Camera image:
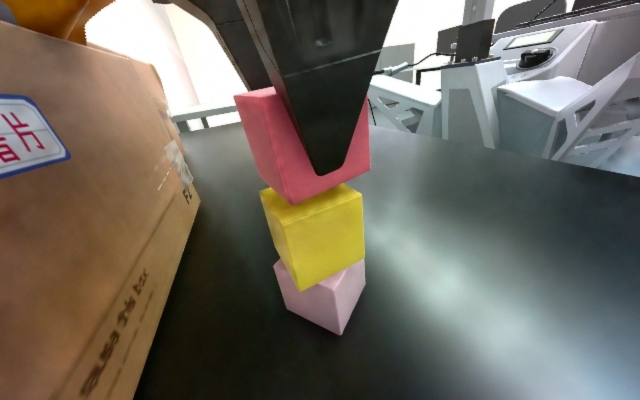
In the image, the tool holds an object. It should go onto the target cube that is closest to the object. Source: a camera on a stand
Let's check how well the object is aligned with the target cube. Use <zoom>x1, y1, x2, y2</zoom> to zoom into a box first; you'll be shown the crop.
<zoom>220, 110, 400, 290</zoom>
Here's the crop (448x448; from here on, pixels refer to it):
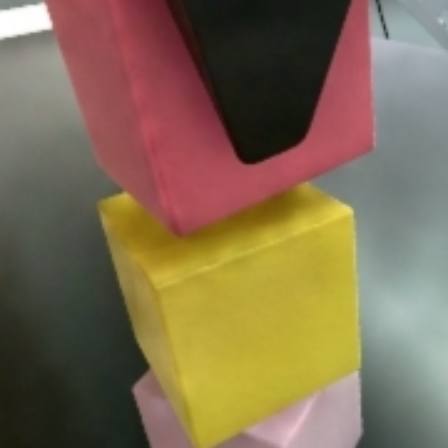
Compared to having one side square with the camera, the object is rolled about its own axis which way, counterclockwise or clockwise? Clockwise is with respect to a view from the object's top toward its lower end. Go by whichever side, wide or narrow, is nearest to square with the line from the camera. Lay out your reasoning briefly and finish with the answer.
Across its lower end, its midline runs from [131, 200] to [311, 127]
Square to the camera, that would run from [124, 180] to [330, 142]
So it's rolled about 25° counterclockwise
=> counterclockwise
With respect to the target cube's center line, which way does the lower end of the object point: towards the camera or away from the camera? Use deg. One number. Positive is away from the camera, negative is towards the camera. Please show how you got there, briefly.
Lower end at [227, 161]
10 mm back along its center line: [217, 106]
If it were straight, that would be at [218, 105]
The difference has a component of 0.9 px towards the camera
At about 1.73 px/mm, that's 0.9 / 1.73 = 0.5 mm
Its top leans asin(0.5 / 10) = 3° that way, so its lower end points away from the camera
=> 3
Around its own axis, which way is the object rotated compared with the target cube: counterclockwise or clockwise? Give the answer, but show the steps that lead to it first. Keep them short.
Across its lower end, its midline runs from [131, 200] to [311, 127]
Matched to the target cube, that would run from [128, 197] to [315, 129]
So it's rolled about 4° counterclockwise
=> counterclockwise
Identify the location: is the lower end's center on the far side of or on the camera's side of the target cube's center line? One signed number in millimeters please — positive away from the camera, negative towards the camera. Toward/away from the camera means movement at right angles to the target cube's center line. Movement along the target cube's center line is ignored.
2.6
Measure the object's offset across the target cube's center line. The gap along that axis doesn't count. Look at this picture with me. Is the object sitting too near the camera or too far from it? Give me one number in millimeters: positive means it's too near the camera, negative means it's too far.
-2.6 mm
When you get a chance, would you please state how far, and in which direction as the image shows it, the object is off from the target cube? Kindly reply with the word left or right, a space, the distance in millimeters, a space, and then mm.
right 3.6 mm
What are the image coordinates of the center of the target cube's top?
[214, 203]
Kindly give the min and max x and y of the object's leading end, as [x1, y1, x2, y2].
[97, 106, 377, 245]
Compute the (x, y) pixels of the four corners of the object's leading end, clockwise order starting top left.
[97, 166], [259, 106], [377, 154], [177, 245]
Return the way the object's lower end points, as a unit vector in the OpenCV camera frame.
[0.15, 0.84, 0.53]
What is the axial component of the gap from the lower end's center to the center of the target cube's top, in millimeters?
6.3
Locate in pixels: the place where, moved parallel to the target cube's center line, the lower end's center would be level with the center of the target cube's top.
[233, 193]
